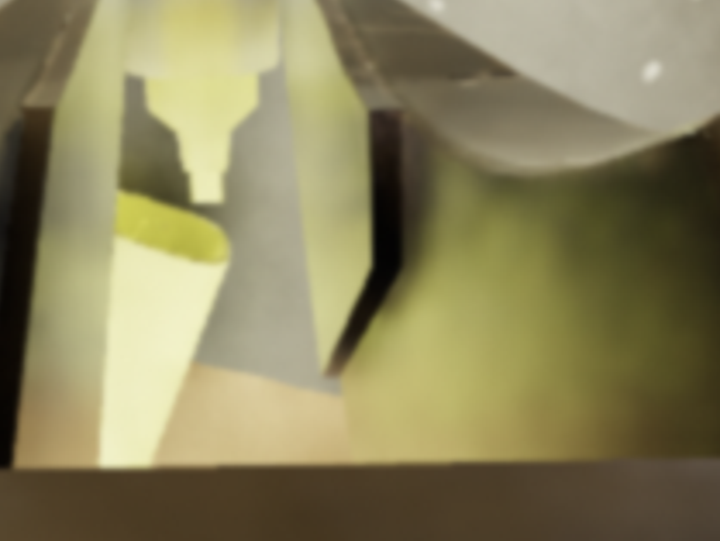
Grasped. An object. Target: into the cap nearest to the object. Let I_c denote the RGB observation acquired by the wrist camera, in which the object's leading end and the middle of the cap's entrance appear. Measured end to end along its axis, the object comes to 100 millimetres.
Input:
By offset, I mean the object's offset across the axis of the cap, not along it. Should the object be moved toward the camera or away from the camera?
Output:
away from the camera

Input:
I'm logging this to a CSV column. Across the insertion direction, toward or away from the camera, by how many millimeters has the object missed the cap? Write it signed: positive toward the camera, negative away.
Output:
9.5

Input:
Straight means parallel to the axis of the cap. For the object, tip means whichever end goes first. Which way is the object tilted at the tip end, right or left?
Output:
Right

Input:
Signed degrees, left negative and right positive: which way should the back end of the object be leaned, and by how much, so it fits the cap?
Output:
+21.0°

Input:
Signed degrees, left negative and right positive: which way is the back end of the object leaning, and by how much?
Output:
-21.0°

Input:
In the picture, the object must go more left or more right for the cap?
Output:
More left
